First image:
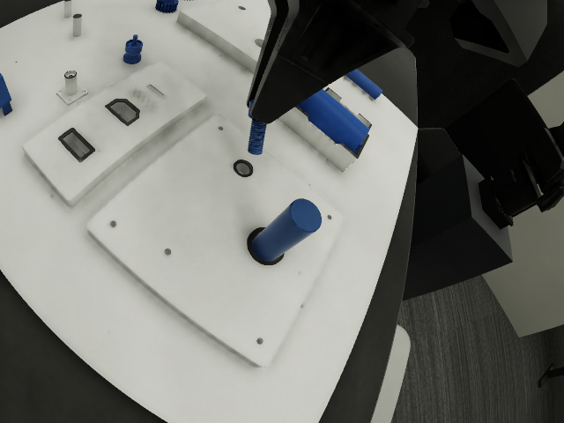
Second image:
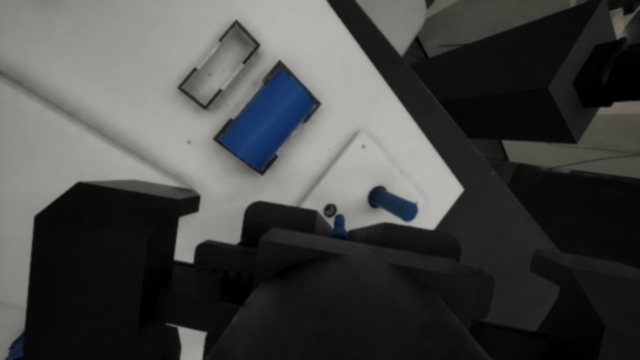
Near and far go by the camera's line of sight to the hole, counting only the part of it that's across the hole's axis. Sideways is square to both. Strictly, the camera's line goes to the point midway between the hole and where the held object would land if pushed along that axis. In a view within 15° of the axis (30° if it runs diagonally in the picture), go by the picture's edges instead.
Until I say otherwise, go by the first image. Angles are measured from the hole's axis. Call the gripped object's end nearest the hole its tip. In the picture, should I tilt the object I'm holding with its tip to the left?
Yes
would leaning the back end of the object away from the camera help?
no
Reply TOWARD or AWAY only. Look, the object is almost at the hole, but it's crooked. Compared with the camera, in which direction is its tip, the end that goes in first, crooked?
TOWARD
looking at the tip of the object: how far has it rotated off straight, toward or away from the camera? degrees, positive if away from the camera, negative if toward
-19°
